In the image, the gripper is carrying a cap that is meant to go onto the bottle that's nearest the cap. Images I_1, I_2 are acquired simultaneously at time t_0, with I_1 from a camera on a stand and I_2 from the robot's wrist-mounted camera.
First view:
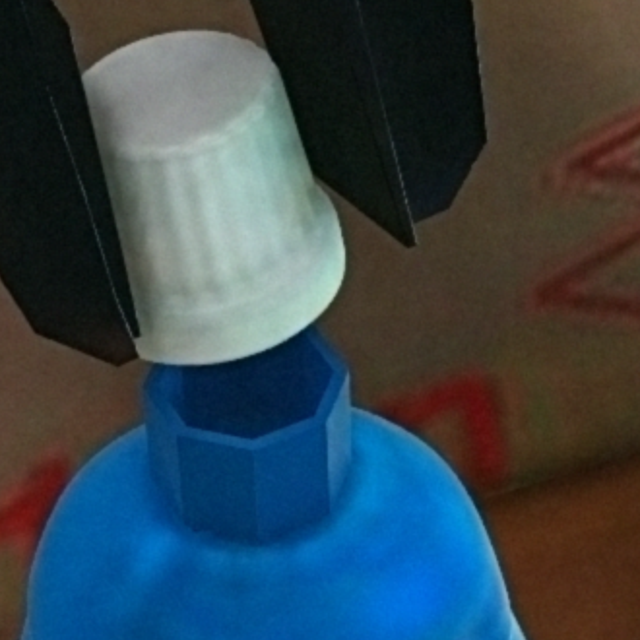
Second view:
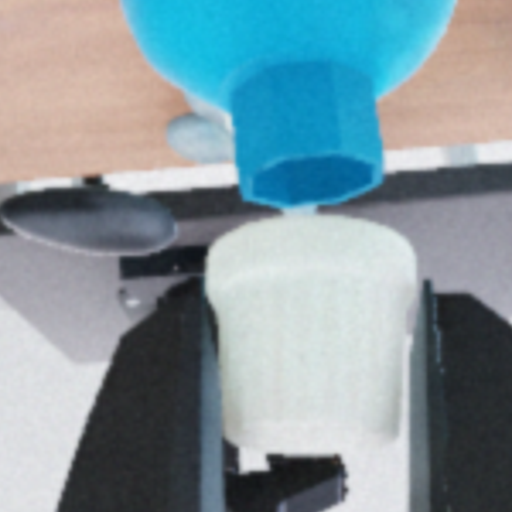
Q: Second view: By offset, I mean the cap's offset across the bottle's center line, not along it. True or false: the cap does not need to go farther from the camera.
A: False
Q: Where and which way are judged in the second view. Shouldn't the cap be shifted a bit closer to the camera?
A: No
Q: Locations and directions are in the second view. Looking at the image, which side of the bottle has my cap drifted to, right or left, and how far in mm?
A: Left, 1 mm
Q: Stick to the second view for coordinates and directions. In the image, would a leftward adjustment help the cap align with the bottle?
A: No
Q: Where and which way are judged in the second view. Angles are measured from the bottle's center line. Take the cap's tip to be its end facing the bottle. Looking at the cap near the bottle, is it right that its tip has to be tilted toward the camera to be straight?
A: Yes
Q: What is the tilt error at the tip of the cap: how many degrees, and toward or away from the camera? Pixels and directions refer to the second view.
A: 6° away from the camera
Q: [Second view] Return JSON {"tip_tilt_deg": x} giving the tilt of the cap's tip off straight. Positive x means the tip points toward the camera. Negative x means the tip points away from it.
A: {"tip_tilt_deg": -6}
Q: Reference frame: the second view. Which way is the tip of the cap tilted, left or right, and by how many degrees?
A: Right, 6 degrees
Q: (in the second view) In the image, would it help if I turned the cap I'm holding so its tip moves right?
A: No
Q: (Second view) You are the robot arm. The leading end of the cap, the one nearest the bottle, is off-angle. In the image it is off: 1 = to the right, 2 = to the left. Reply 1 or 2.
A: 1
